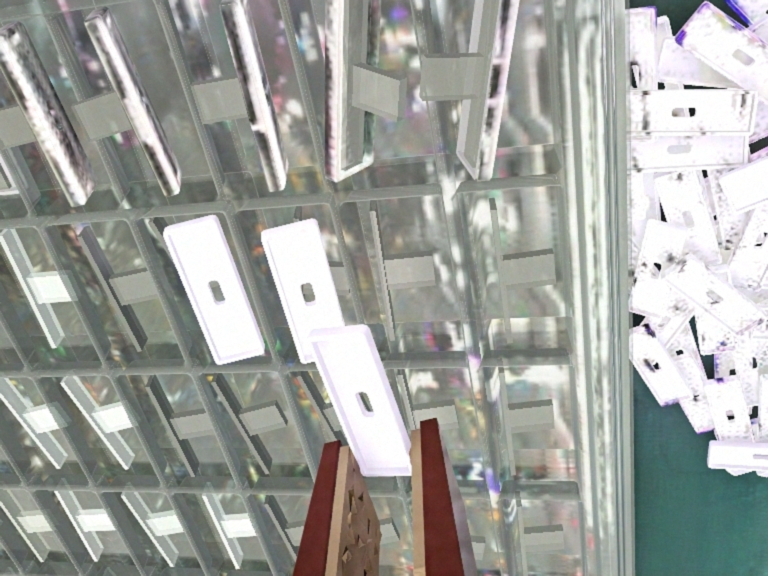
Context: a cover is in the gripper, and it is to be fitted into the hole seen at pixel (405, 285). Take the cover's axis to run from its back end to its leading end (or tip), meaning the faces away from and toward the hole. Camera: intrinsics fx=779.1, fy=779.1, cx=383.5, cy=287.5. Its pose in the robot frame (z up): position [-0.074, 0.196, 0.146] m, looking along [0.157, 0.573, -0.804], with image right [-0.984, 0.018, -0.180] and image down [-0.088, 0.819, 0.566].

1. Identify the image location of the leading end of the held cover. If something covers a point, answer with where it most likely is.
(367, 399)
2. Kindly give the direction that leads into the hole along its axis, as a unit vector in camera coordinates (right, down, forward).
[0.18, -0.57, 0.80]
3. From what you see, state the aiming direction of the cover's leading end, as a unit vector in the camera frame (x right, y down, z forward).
[0.25, -0.55, 0.80]
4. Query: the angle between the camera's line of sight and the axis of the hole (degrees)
36
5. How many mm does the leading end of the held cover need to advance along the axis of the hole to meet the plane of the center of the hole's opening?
23.2 mm
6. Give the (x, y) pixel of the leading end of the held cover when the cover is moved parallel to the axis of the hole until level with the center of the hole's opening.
(388, 327)
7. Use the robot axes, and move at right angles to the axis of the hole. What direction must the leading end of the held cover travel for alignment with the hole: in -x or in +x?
-x
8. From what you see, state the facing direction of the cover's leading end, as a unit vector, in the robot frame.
[-0.08, 0.01, -1.00]
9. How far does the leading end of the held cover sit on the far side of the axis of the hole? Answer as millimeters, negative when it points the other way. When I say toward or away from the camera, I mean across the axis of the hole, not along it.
12.1
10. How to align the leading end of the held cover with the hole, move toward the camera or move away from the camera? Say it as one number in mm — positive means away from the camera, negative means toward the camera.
-12.1
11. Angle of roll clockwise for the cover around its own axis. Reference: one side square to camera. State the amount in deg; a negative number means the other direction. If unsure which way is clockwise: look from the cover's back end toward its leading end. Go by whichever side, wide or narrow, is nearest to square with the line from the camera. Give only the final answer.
-34
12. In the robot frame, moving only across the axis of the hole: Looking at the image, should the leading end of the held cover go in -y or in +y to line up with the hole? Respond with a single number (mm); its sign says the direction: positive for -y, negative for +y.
11.5
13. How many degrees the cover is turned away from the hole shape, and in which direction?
6° counterclockwise
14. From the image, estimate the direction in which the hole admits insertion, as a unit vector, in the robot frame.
[0.00, 0.00, -1.00]
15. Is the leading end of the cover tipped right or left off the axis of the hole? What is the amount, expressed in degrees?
4° right
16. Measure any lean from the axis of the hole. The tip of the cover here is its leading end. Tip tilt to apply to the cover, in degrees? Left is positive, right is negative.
+4°
